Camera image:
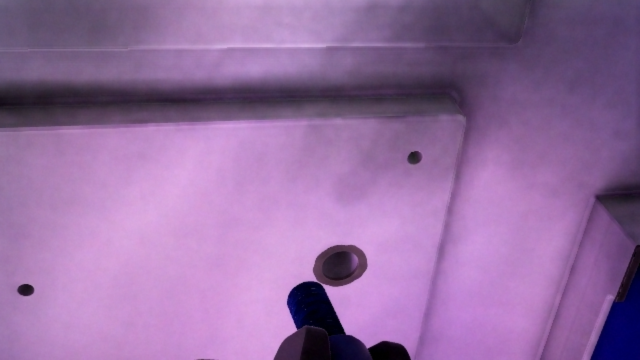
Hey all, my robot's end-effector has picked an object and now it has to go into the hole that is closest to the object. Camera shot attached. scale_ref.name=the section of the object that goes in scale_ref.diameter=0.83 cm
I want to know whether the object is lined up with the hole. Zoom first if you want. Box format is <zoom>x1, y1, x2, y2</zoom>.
<zoom>140, 100, 400, 360</zoom>
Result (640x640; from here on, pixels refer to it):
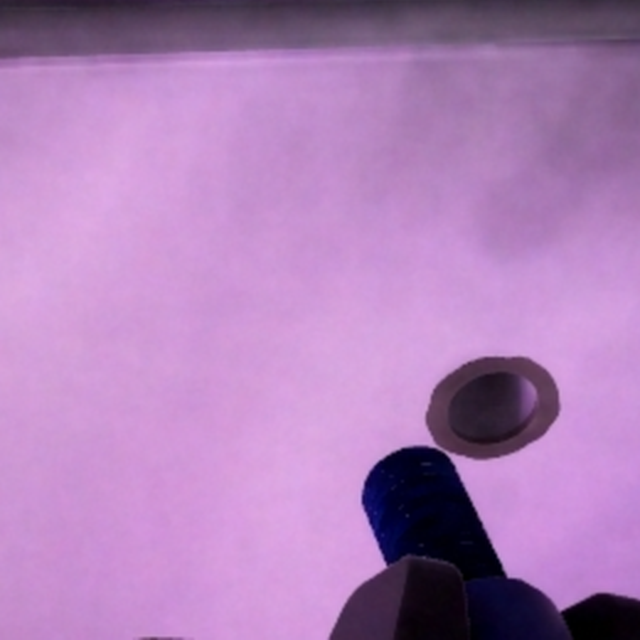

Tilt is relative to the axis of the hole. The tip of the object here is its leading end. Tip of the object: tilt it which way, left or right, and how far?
4° to the right

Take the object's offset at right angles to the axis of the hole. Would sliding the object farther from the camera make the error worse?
No

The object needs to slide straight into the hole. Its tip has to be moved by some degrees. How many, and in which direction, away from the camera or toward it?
7 degrees, toward the camera.

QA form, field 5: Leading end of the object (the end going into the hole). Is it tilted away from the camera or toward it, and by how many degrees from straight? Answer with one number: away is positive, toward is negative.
7°
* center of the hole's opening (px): (493, 408)
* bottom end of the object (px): (408, 483)
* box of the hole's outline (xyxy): [447, 372, 538, 444]
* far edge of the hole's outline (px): (502, 441)
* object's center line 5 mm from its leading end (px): (422, 519)
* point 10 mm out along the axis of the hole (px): (518, 481)
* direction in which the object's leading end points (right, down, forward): [-0.25, -0.44, 0.86]
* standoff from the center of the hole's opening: 19.2 mm
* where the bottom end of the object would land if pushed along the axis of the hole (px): (367, 338)
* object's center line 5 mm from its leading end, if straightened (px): (419, 526)
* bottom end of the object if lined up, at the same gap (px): (543, 554)
